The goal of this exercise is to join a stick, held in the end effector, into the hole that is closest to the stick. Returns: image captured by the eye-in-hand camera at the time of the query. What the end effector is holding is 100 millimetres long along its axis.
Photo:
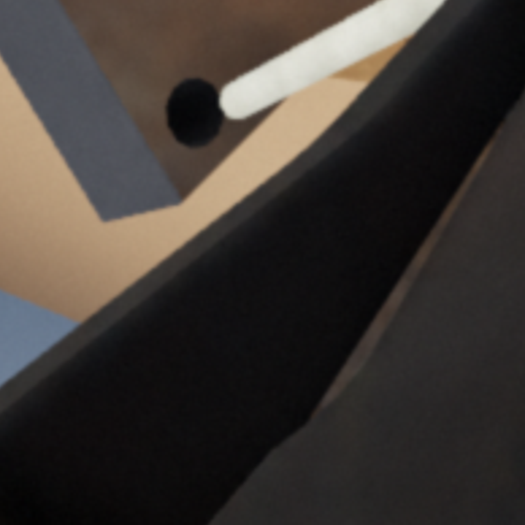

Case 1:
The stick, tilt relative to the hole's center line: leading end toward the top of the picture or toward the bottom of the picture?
down

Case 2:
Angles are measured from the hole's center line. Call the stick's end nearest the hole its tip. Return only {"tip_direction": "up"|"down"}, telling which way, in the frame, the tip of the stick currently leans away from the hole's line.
{"tip_direction": "down"}

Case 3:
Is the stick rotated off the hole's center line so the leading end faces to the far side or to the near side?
far side

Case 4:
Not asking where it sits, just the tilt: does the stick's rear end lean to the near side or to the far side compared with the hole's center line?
near side

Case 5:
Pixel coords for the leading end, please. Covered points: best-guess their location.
(236,100)

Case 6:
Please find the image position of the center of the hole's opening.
(195,112)

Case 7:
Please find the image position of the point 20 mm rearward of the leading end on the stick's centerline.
(317,57)

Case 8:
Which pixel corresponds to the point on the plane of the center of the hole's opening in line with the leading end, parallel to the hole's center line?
(197,113)

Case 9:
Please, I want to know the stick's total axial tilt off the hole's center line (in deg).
6
